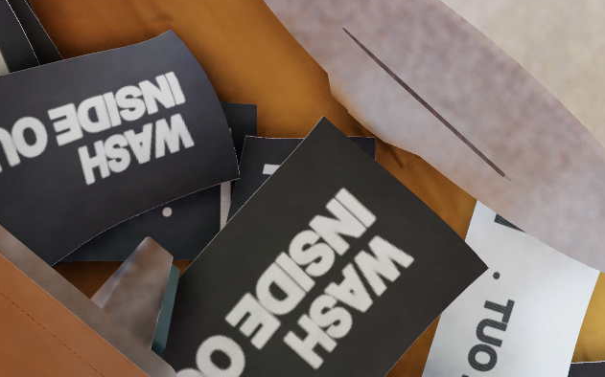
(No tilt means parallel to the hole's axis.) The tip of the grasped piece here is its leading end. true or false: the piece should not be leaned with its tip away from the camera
false

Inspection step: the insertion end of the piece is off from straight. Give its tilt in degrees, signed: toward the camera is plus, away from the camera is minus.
4°

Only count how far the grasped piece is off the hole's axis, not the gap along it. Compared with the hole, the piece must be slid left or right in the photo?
Left

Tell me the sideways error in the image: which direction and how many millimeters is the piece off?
Right, 6.9 mm

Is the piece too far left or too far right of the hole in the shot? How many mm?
Right, 6.9 mm

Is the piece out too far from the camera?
Yes

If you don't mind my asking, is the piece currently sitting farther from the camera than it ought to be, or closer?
farther
